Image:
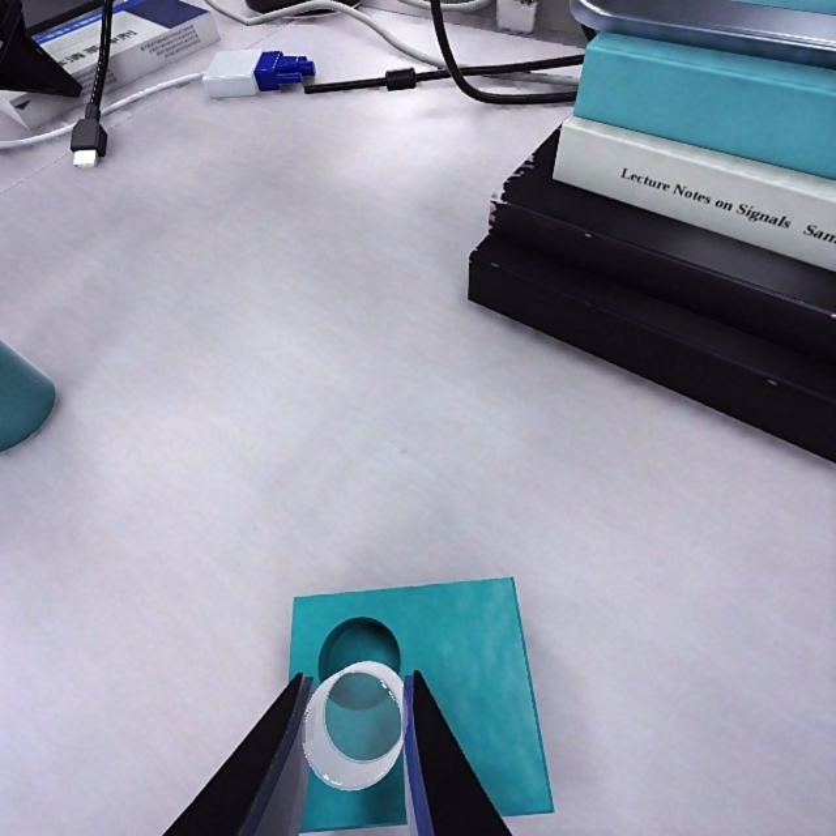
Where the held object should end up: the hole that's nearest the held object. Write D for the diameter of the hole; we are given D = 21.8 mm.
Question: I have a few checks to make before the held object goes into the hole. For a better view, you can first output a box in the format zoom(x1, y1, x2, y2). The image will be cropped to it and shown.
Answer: zoom(200, 506, 530, 836)
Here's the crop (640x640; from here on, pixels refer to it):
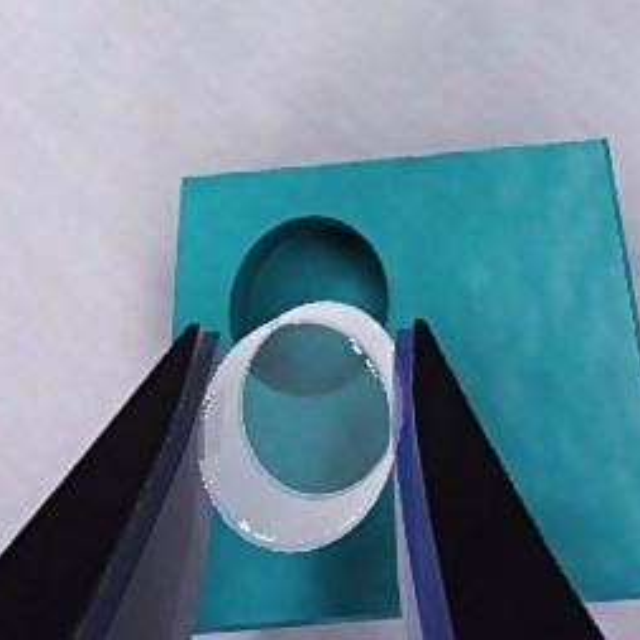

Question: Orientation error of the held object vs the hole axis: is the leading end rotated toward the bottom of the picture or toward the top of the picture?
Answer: up

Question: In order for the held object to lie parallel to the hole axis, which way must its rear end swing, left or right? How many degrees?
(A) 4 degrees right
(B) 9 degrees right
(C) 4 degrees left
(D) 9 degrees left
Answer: C

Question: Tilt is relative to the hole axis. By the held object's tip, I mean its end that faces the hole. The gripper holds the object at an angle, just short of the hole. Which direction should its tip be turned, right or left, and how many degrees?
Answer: Right, 4 degrees

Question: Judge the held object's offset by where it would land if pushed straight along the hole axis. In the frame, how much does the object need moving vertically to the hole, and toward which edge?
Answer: 11 mm, toward the top edge

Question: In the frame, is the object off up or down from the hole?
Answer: down
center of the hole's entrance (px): (308, 302)
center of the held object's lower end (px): (322, 397)
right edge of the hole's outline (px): (388, 302)
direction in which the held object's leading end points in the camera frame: [0.00, 0.44, 0.90]
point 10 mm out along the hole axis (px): (294, 296)

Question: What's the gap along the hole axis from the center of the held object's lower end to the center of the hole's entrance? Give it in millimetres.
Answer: Hard to tell from nearly end-on: about 5 to 20 mm. A look from the side would settle it.
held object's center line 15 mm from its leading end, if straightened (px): (298, 399)
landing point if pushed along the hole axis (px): (332, 396)
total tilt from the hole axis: 7 degrees
